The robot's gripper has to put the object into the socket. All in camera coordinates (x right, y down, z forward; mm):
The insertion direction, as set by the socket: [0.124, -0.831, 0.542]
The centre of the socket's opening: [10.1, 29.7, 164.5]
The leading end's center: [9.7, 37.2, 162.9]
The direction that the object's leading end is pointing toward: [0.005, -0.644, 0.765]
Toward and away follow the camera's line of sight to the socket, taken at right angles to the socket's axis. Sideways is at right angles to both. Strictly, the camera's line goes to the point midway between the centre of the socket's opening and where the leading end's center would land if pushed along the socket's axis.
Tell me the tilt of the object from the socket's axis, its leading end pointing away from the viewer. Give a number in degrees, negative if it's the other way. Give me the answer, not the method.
+17
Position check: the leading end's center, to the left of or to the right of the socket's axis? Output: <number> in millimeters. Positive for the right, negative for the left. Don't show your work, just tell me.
+0.4
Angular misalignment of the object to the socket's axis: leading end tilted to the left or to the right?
left
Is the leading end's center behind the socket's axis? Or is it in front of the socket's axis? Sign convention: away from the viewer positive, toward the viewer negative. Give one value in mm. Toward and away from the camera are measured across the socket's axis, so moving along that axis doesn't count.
+2.8
